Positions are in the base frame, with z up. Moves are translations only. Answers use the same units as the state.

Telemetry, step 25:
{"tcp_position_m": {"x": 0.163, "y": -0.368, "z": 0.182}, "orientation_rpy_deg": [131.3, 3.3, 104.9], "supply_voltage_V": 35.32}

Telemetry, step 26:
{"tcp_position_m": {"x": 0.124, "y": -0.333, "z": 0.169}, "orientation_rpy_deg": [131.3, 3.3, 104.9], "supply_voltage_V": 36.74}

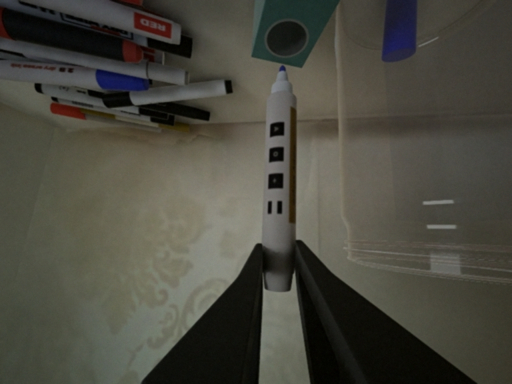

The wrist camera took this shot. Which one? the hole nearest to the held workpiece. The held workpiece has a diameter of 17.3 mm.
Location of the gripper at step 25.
{"x": 0.163, "y": -0.368, "z": 0.182}
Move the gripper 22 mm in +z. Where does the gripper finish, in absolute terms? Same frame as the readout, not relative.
{"x": 0.124, "y": -0.333, "z": 0.191}
